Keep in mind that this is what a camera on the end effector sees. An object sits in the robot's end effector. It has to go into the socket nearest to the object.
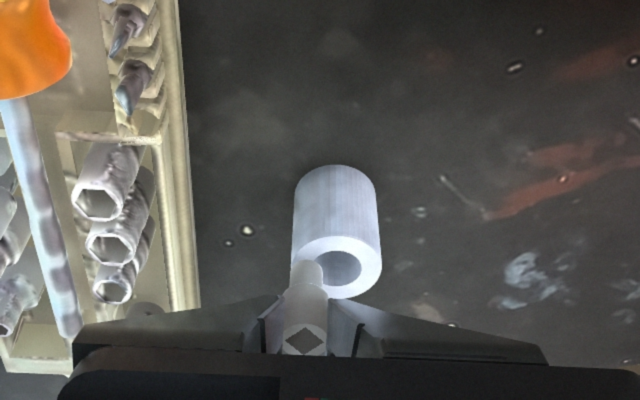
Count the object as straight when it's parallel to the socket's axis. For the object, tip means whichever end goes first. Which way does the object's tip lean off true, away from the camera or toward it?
Away
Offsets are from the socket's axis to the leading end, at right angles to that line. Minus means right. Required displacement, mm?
-7.7 mm
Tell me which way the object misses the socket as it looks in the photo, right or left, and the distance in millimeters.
Left, 7.7 millimeters
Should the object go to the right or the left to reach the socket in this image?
The right
